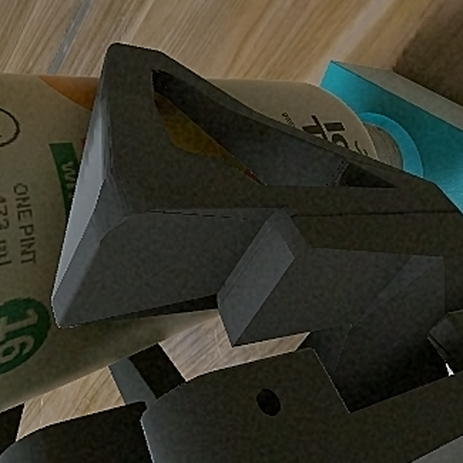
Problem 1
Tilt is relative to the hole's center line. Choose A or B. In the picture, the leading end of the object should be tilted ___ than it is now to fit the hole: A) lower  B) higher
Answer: A
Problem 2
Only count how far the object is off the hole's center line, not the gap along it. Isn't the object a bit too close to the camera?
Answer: Yes
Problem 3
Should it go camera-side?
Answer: No.
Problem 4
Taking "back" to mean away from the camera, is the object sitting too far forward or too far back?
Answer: too far forward
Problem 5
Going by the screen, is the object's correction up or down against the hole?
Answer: The correction is down on the screen.
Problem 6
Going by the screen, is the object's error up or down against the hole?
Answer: The error is up on the screen.
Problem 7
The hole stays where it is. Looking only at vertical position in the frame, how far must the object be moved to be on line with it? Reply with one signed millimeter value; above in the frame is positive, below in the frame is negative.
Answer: -4 mm
